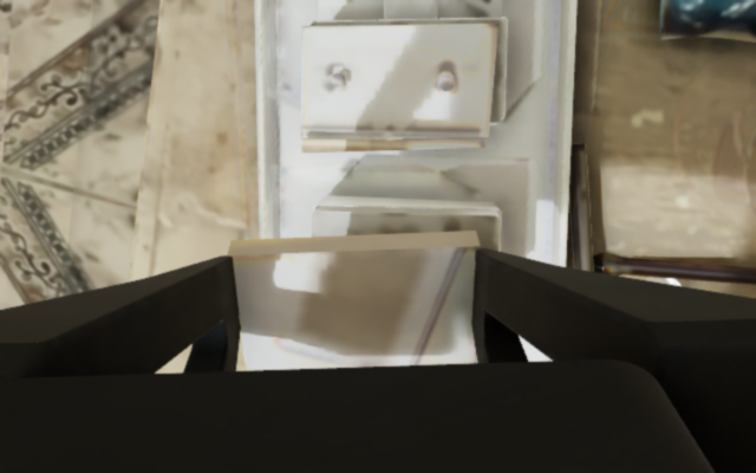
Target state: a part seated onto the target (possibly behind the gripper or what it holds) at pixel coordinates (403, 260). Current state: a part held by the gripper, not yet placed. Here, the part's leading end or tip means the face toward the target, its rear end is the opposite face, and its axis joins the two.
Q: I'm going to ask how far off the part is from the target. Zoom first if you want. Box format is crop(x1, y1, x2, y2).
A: crop(100, 23, 550, 473)
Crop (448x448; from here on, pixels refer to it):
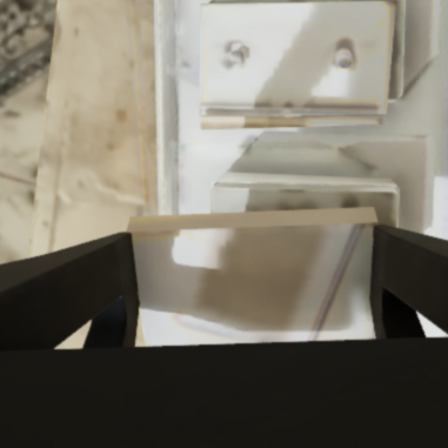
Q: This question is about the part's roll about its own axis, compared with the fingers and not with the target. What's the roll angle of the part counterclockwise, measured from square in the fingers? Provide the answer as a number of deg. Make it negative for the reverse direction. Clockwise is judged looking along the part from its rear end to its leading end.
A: +2
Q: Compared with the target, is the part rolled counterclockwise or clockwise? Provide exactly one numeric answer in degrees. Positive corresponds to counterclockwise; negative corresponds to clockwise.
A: +1
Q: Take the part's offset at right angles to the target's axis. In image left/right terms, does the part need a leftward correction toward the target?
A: No
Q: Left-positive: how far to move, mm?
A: -4 mm
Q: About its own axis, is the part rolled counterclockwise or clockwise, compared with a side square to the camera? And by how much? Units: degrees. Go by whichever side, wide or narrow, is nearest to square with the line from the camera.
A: Counterclockwise, 3°
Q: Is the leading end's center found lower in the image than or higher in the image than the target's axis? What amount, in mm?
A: 0 mm
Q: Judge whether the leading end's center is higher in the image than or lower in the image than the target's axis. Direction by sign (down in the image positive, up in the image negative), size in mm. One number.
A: 0
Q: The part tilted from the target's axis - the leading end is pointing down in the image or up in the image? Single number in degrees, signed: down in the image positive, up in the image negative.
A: -22
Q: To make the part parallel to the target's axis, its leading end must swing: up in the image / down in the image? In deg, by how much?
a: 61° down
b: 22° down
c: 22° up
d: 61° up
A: b
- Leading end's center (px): [256, 268]
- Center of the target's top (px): [302, 236]
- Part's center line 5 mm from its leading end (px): [256, 284]
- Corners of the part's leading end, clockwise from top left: [130, 216], [373, 203], [370, 315], [150, 328]
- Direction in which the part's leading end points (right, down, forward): [-0.03, -0.53, 0.85]
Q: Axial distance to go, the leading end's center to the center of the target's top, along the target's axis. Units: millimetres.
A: Hard to tell from nearly end-on: about 24 to 42 mm. A look from the side would settle it.
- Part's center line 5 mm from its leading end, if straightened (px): [251, 275]
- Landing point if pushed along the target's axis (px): [283, 236]
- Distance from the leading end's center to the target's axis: 4 mm
